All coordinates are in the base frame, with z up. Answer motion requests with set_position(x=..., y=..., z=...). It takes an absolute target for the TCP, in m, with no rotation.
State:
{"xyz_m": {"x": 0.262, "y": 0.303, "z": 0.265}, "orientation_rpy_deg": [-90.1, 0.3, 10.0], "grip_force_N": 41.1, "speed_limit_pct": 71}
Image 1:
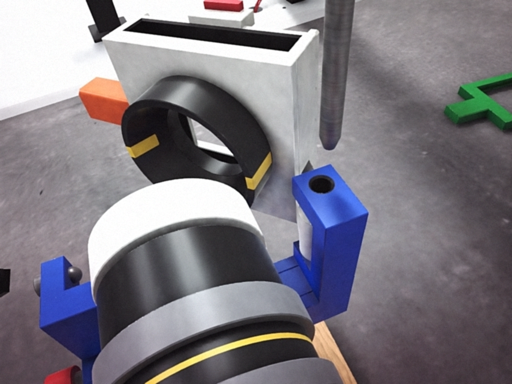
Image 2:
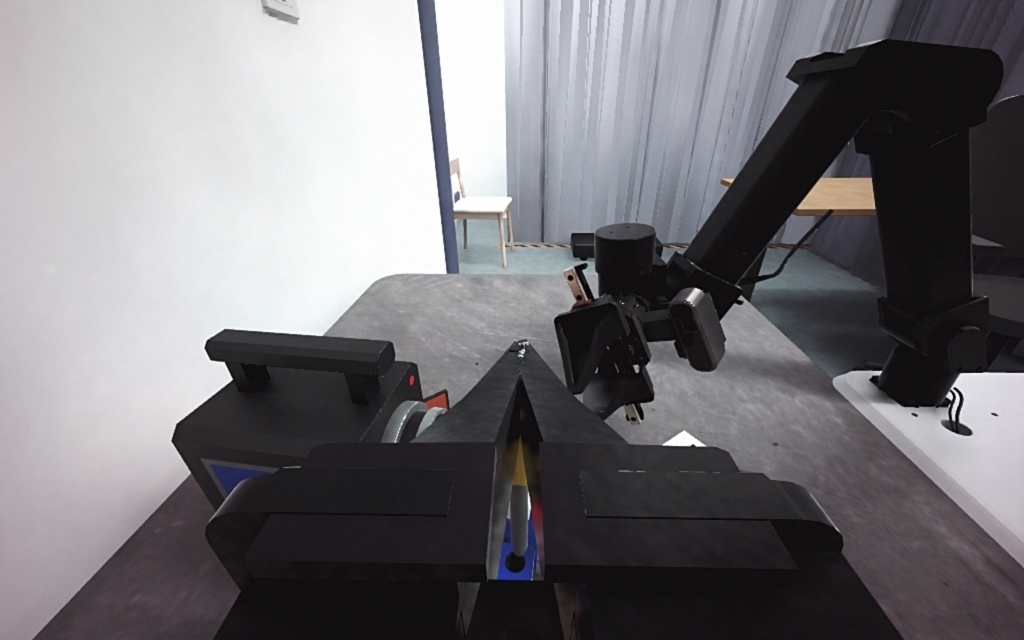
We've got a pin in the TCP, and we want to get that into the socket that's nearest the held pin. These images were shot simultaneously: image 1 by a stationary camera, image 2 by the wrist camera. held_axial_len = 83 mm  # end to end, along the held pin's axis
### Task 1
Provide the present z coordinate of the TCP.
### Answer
0.265 m
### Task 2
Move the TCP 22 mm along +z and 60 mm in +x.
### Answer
set_position(x=0.322, y=0.303, z=0.287)
